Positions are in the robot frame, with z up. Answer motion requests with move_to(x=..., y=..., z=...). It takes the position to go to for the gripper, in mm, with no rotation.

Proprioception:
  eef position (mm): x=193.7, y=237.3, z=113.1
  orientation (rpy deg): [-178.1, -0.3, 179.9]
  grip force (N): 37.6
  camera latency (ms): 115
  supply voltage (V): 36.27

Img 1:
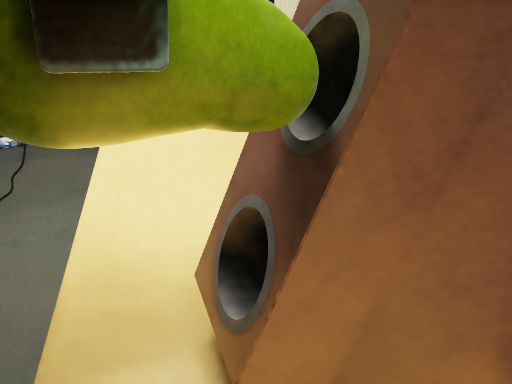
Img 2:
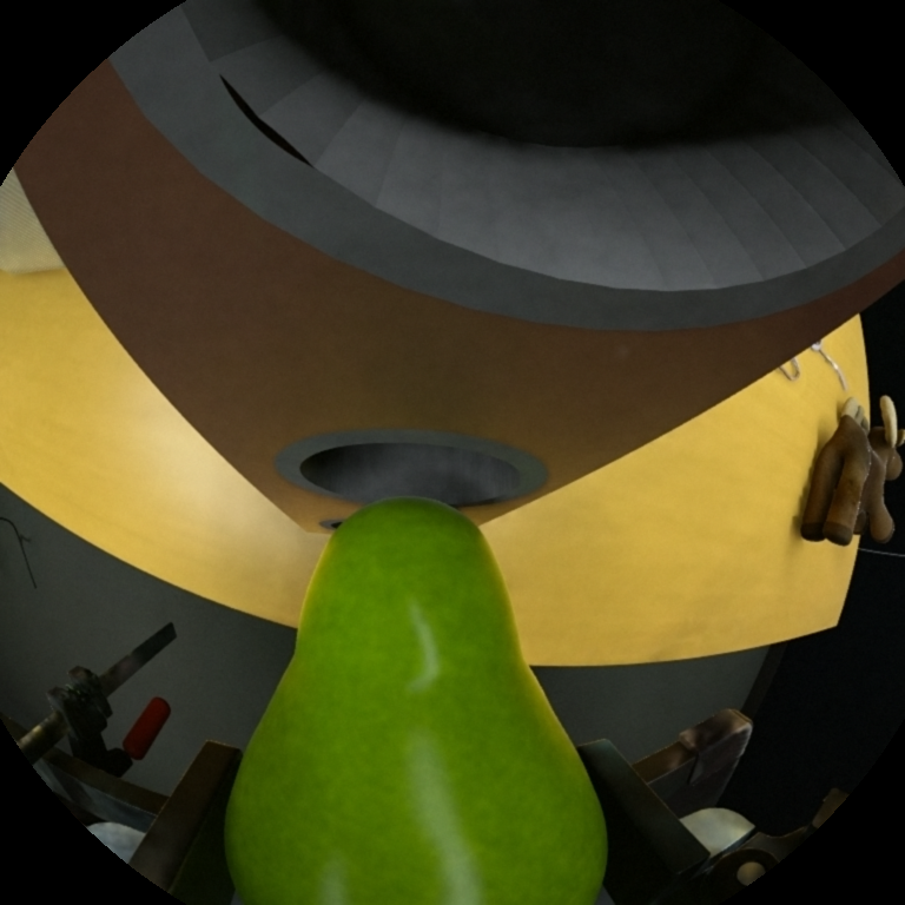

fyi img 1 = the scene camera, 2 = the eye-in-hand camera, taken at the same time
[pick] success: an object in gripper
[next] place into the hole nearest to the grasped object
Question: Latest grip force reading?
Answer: 37.6 N
